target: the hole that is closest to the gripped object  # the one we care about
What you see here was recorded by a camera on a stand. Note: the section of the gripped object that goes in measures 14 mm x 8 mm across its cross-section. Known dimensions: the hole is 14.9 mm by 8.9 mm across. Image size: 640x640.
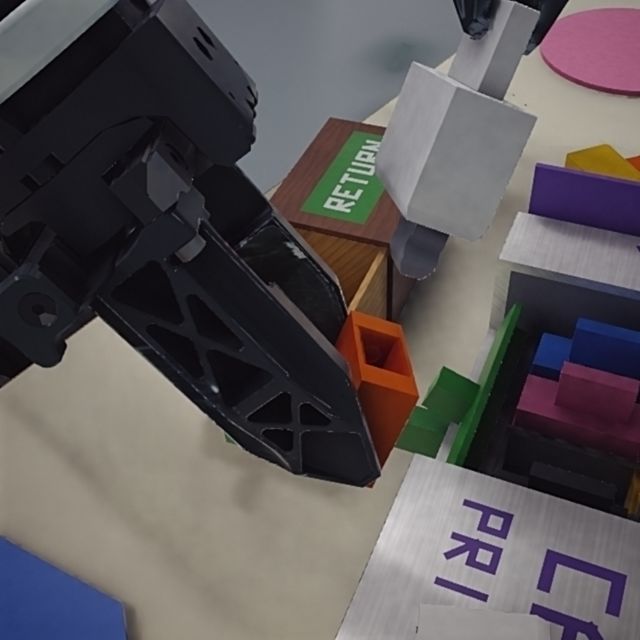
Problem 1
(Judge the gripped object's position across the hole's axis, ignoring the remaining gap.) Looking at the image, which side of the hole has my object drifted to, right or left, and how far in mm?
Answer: Left, 3 mm

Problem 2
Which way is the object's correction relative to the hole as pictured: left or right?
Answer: Right

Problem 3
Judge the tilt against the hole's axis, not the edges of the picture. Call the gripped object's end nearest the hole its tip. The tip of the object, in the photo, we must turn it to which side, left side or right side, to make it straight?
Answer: left

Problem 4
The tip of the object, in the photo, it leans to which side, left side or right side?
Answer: right

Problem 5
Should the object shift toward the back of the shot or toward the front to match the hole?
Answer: Toward the back

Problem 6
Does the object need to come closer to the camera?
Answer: No.

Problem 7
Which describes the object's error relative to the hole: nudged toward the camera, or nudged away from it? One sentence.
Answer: It's nudged toward the camera.

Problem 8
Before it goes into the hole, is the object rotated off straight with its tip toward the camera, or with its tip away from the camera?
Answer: It's rotated with its tip toward the camera.

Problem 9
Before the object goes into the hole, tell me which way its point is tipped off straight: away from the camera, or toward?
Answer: Toward
